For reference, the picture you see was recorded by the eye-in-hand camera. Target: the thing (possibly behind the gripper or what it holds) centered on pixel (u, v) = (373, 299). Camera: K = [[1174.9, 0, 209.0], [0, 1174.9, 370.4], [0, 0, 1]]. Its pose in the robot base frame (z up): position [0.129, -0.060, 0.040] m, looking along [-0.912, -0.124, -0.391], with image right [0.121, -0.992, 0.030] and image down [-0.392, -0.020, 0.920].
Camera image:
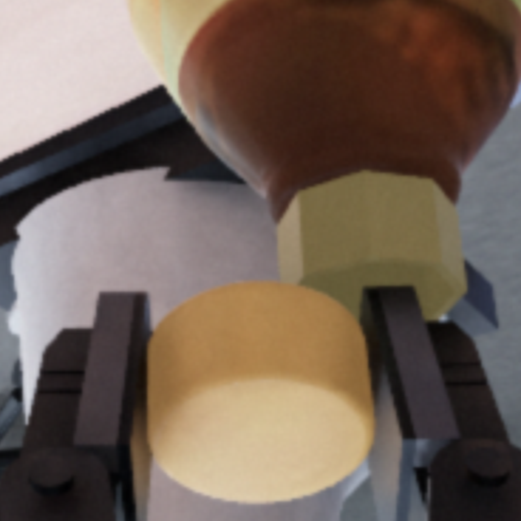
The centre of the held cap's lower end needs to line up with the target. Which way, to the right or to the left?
right

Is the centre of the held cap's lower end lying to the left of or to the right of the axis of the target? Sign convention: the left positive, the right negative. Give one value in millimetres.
16.9

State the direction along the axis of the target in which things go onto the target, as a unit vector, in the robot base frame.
[0.00, 0.00, -1.00]

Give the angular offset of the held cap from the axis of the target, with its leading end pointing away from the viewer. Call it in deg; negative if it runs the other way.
16.1

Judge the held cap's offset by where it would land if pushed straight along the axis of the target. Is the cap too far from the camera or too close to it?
Too far from the camera, by 3.2 mm.

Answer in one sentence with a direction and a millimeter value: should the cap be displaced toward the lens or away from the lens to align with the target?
It should be displaced 3.2 mm toward the lens.

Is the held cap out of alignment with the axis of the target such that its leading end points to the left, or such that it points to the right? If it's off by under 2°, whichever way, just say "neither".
neither

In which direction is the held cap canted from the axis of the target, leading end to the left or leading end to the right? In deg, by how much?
1.1° left

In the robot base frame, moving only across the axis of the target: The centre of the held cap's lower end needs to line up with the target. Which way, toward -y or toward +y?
-y

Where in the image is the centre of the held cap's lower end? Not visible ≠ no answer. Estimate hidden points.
(255, 351)

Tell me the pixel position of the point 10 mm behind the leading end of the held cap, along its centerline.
(258, 407)

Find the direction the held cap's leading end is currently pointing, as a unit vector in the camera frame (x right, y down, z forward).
[-0.02, -0.78, 0.63]

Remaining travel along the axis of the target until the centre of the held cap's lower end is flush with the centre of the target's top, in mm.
5.1 mm

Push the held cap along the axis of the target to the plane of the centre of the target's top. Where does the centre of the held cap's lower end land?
(254, 318)
